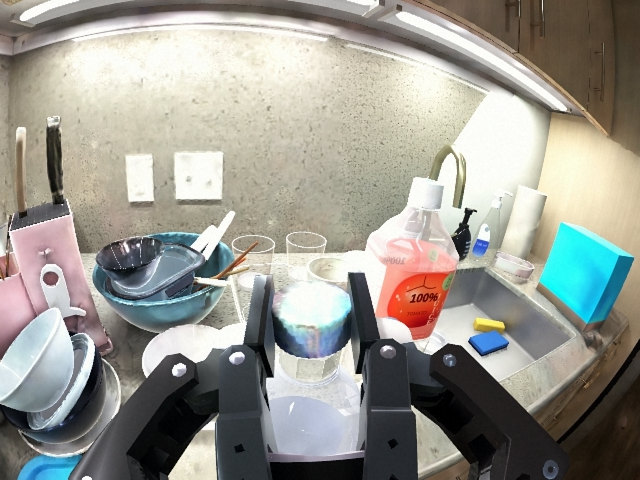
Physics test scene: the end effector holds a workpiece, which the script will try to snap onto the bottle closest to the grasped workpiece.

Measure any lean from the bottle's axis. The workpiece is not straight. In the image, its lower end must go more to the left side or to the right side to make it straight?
left
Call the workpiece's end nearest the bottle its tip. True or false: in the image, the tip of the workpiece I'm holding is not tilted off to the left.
True
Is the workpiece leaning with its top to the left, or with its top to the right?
Top to the left
